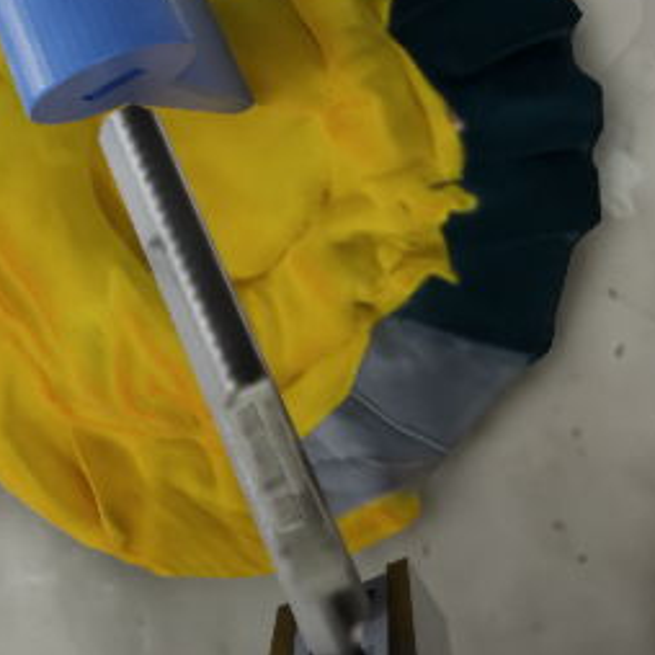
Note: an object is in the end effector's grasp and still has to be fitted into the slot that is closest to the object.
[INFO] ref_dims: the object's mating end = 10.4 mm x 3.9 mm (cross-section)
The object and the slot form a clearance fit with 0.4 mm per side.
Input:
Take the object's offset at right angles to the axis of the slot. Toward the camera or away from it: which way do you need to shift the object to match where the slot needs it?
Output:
Toward
